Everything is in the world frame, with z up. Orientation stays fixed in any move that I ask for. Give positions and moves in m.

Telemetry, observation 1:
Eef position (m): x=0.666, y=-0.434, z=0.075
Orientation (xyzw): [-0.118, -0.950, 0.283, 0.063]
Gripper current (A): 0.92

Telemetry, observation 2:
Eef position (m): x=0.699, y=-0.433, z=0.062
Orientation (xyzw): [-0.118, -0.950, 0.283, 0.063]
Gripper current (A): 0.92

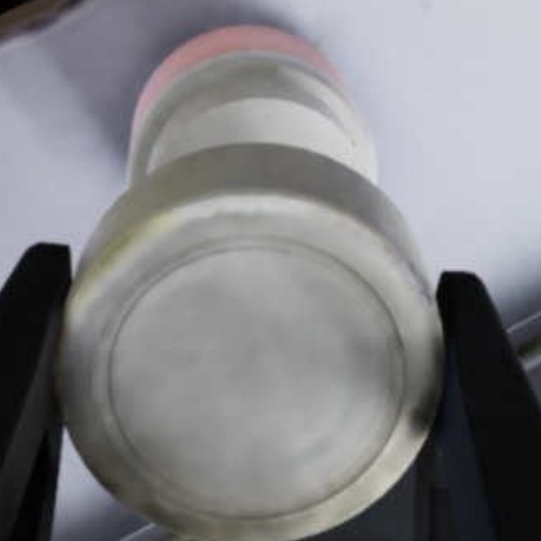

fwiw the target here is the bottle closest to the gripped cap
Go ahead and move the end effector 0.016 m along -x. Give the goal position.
x=0.683, y=-0.433, z=0.062
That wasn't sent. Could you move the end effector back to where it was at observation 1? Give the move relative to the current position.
x=-0.033, y=-0.001, z=0.013
